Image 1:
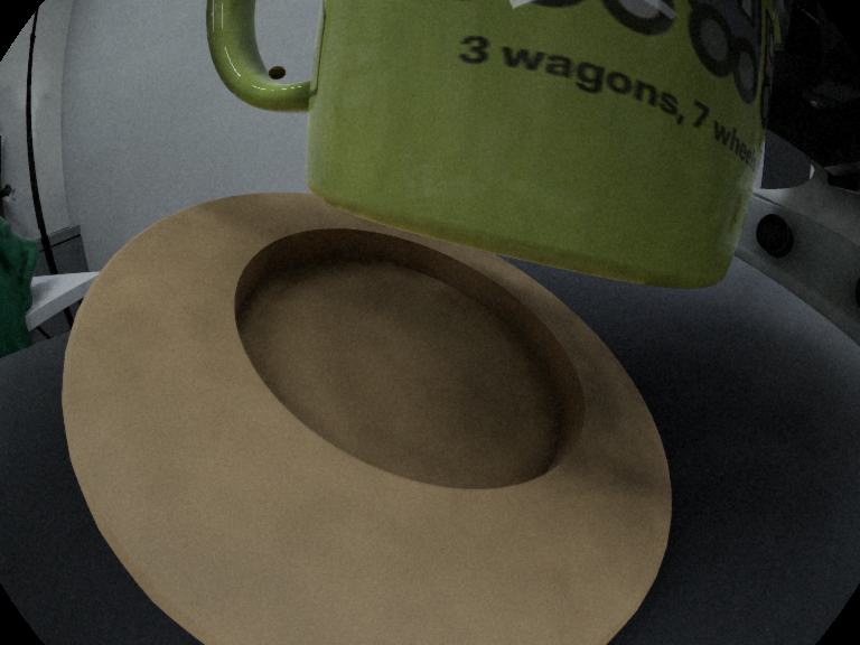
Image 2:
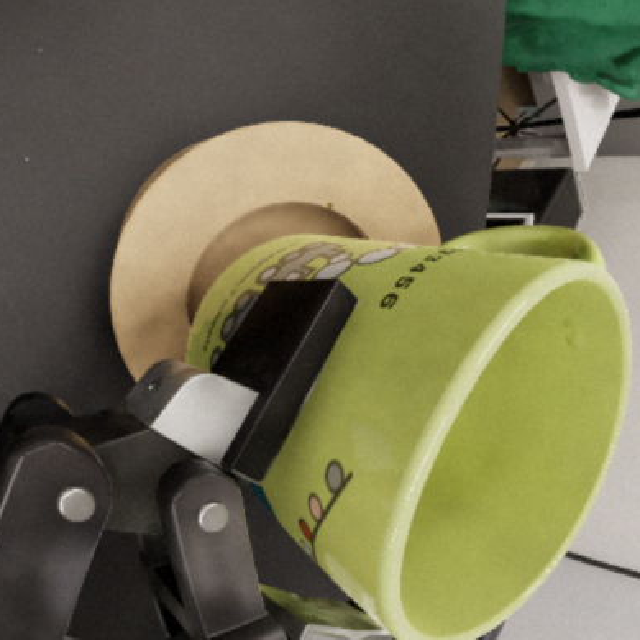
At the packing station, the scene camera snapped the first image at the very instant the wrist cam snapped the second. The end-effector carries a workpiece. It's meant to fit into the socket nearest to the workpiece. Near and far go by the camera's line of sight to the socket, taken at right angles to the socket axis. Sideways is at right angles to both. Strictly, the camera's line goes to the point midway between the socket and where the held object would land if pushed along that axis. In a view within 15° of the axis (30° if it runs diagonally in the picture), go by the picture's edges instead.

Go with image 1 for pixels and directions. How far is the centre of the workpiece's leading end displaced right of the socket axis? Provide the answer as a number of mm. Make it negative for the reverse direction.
6
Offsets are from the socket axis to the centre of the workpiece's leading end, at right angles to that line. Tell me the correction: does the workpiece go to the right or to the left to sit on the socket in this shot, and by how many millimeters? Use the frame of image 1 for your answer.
To the left, 6 millimeters
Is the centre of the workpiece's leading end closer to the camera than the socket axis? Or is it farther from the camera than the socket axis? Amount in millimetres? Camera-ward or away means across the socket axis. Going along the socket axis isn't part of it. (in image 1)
4 mm farther
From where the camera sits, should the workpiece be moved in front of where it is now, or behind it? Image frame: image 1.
in front
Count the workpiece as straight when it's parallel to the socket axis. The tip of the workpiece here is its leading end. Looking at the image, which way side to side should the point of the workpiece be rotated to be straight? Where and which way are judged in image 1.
Left
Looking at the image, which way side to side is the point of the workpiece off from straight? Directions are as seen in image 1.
Right
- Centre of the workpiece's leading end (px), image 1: (520, 202)
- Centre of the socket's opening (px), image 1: (430, 316)
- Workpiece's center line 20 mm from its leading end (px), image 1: (537, 108)
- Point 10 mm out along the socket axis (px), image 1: (448, 280)
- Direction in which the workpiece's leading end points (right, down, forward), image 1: [-0.12, 0.86, 0.50]
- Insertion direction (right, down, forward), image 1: [-0.39, 0.77, 0.51]
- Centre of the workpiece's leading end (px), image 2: (302, 356)
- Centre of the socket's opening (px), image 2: (291, 307)
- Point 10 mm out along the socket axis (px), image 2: (297, 316)
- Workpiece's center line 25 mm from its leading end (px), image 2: (343, 378)
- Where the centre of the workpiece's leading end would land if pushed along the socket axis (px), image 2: (282, 321)
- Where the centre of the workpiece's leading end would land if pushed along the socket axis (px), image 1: (456, 321)
